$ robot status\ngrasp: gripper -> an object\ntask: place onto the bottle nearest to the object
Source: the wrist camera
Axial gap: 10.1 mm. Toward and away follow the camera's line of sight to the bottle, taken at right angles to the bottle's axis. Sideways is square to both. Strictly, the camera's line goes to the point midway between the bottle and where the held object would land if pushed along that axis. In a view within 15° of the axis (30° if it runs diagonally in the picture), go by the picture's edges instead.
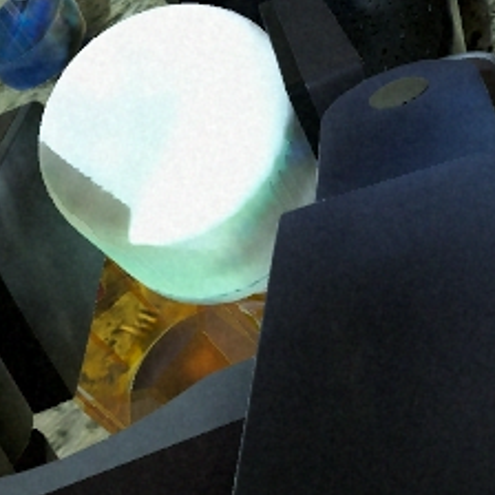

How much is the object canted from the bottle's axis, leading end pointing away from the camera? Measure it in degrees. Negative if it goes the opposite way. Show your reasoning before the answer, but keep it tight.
Leading end at (217, 189)
20 mm back along its center line: (176, 128)
If it were straight, that would be at (152, 96)
The difference has a component of 33.9 px nearer to the camera
At about 5.55 px/mm, that's 33.9 / 5.55 = 6.1 mm
Its rear end leans asin(6.1 / 20) = 18° that way, so its leading end points further from the camera
Answer: 18
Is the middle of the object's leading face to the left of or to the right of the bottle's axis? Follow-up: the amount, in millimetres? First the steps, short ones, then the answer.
Leading end at (217, 189), bottle at (125, 317)
Gap along the axis ≈ 10.1 mm
Pushed straight on, it lands at (244, 228)
Its miss has a component of 148.5 px to the right
Scale that way ≈ 7.16 px/mm
Offset = 148.5 / 7.16 = 20.7 mm
Answer: right, 20.7 mm
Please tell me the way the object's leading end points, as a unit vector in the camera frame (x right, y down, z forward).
[0.22, 0.48, 0.85]
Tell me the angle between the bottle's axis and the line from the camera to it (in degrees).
41°
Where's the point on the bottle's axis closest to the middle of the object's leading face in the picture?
(90, 282)
